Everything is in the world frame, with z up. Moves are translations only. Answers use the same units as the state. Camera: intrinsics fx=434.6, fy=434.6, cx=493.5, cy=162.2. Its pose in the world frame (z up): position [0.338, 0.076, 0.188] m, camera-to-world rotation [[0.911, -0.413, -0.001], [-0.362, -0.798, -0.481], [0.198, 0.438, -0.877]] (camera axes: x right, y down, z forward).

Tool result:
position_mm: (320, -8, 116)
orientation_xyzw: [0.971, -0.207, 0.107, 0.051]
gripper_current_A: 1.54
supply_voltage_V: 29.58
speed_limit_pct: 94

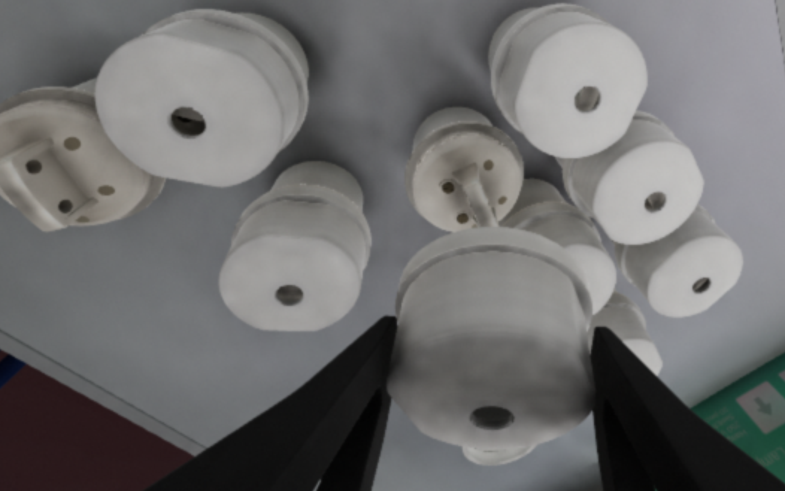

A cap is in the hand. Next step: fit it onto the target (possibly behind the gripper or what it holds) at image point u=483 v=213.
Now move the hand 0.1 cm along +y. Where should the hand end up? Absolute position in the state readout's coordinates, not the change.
(320, -7, 116)
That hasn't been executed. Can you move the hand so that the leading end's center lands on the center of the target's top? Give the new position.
(324, -10, 75)
